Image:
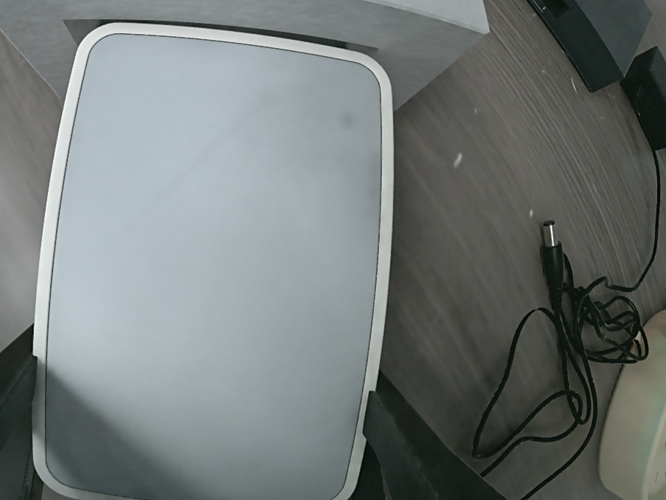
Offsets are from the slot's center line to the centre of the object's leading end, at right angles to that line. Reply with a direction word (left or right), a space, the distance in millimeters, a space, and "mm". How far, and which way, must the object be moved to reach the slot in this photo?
left 4.2 mm

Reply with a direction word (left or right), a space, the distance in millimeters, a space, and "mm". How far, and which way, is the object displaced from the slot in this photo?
right 4.2 mm

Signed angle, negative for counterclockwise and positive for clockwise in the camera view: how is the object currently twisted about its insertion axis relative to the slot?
2°
